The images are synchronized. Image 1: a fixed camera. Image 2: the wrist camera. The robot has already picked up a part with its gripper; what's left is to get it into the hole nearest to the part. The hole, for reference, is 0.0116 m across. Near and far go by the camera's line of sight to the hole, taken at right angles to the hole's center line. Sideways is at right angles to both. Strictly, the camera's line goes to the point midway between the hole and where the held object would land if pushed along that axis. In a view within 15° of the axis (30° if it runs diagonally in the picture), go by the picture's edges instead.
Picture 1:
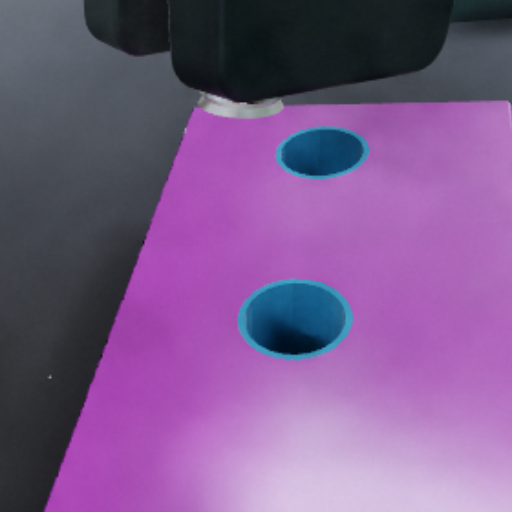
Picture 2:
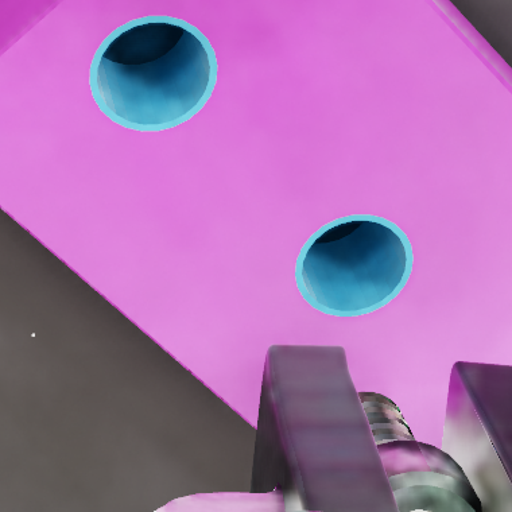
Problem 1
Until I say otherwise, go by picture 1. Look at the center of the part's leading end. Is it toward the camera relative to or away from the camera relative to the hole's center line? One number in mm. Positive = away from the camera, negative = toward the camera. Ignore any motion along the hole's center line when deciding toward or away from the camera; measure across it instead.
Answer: 3

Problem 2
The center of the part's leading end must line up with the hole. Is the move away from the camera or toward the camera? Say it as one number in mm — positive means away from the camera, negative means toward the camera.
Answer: -3

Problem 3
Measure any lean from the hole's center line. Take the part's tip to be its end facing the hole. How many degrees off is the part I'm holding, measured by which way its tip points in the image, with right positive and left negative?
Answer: -8.3°

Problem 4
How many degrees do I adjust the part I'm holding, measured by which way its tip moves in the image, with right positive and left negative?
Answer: 8.3°

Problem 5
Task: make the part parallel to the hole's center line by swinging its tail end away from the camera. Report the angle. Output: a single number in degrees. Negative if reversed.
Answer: -11.9

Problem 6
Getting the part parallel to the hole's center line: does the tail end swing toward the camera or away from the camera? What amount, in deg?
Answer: toward, 11.9°
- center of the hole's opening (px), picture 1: (294, 317)
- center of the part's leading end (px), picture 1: (240, 103)
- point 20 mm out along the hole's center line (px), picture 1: (295, 169)
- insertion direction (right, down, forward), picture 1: [0.16, 0.61, 0.78]
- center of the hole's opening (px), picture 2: (354, 266)
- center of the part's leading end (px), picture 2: (364, 429)
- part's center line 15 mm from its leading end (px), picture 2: (397, 500)
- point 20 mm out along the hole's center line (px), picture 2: (403, 375)
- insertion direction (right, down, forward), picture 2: [-0.12, -0.42, 0.90]
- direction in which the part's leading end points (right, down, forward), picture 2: [-0.05, -0.19, 0.98]
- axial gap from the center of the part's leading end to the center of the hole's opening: 25 mm
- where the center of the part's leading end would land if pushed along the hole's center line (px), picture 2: (306, 284)
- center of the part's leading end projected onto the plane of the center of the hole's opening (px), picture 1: (252, 302)

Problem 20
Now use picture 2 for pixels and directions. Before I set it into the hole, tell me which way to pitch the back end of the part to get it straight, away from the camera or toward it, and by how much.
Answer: Away from the camera by 14.4°

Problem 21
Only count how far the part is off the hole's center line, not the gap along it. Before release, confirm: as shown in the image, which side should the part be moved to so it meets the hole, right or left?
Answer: Right
